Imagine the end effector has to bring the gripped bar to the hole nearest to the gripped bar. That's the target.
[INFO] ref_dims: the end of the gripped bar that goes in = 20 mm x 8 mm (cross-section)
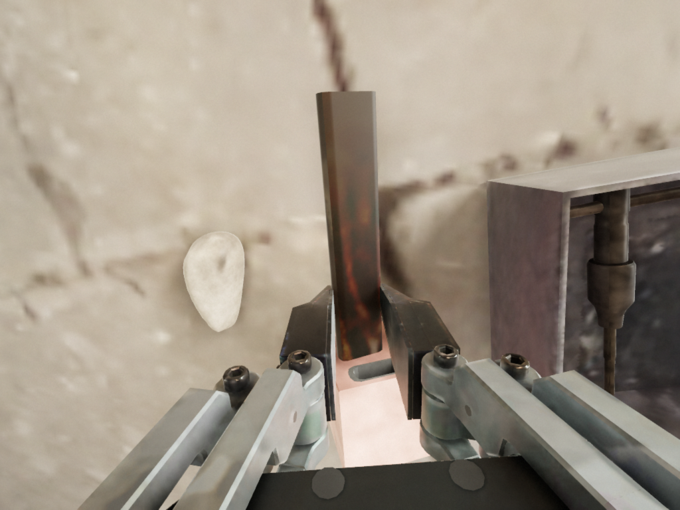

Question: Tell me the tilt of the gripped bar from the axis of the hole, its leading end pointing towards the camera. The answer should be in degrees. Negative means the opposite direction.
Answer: -3
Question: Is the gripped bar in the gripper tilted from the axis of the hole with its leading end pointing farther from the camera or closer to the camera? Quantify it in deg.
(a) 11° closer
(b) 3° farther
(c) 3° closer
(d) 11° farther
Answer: b
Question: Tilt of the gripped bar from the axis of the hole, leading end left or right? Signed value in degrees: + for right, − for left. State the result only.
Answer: 0
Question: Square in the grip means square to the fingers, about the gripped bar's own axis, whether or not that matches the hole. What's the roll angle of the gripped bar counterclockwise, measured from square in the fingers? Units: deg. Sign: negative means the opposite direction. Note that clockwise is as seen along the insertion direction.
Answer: 19
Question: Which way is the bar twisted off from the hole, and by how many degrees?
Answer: Counterclockwise, 5°
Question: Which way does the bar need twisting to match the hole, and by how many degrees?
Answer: Clockwise, 5°
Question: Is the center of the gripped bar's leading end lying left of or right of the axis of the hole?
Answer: left
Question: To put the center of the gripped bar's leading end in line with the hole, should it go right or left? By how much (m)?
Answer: right, 0.0073 m
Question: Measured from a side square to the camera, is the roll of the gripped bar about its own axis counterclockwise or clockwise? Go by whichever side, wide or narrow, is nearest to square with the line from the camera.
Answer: counterclockwise
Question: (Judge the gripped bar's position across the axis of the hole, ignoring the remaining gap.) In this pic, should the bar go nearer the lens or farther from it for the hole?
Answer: Nearer
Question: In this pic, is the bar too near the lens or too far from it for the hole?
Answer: Too far
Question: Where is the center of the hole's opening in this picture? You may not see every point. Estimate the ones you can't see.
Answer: [378, 368]
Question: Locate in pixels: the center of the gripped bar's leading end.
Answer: [359, 351]
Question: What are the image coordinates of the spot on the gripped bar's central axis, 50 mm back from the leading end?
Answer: [354, 240]
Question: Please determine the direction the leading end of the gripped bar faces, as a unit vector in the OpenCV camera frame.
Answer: [0.06, 0.94, 0.34]
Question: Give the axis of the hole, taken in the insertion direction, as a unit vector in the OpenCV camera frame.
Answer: [0.07, 0.96, 0.29]
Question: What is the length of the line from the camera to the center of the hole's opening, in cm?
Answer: 14.3 cm
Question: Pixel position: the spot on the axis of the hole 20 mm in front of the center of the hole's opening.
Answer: [376, 325]
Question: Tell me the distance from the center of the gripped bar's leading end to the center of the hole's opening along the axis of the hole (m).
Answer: 0.0045 m
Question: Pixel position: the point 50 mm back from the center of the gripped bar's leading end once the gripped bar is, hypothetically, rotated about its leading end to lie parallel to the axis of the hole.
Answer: [353, 238]
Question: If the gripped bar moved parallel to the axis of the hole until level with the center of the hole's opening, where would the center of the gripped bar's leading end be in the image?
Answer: [360, 360]
